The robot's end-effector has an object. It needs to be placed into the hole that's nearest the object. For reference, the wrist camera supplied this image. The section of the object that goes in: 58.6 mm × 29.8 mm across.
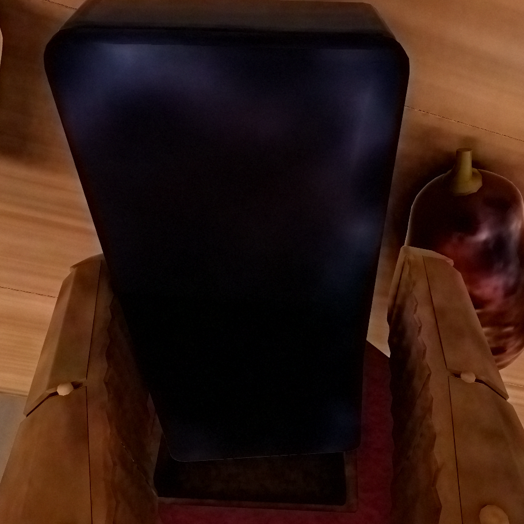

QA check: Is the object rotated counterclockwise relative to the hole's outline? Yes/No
Yes

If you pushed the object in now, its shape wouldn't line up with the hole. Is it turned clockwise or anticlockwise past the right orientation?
It's turned anticlockwise past it.

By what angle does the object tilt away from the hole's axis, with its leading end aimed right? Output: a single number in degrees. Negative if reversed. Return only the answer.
0

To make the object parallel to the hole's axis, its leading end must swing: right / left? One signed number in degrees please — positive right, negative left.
0

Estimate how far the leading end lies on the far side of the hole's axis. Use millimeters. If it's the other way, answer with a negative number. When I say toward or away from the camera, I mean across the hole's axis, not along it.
+6.0

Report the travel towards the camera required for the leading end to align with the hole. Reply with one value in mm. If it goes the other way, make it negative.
+6.0

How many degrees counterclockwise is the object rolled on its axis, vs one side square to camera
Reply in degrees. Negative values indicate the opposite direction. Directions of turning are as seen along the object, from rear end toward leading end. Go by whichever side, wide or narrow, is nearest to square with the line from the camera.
-2

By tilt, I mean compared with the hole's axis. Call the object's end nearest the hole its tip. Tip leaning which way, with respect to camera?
Toward the camera.

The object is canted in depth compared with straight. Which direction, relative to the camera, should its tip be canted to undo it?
Away from the camera
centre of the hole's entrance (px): (252, 447)
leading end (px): (266, 417)
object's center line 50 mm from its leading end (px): (258, 310)
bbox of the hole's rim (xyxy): [149, 395, 346, 505]
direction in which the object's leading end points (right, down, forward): [0.02, 0.77, 0.63]
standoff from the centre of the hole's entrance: 9.5 mm
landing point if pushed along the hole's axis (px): (266, 427)
